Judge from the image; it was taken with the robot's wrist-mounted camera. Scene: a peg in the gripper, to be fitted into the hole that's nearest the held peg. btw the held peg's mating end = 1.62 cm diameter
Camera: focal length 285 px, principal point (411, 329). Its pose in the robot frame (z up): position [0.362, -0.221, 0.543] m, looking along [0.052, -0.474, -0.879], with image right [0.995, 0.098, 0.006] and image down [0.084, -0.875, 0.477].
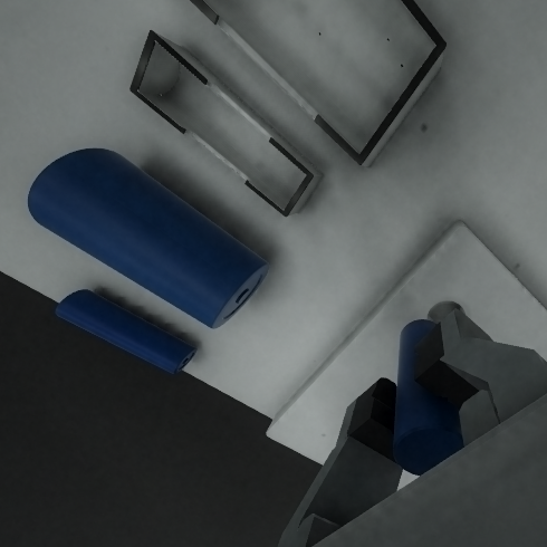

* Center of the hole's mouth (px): (446, 319)
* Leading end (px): (421, 338)
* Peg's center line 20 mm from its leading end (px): (424, 371)
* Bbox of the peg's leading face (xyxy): [399, 318, 443, 356]
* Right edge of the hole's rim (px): (465, 315)
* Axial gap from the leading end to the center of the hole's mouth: 20.9 mm
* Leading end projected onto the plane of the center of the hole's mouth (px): (420, 314)
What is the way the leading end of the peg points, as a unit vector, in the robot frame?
[0.00, -0.01, -1.00]
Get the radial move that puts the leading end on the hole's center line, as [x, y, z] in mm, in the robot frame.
[11.7, -1.3, 0.0]
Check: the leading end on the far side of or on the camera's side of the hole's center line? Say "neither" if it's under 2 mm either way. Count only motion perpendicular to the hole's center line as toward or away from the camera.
Camera's side
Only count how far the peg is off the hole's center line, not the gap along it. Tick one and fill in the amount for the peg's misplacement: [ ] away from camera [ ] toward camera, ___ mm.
Toward camera, 4.5 mm
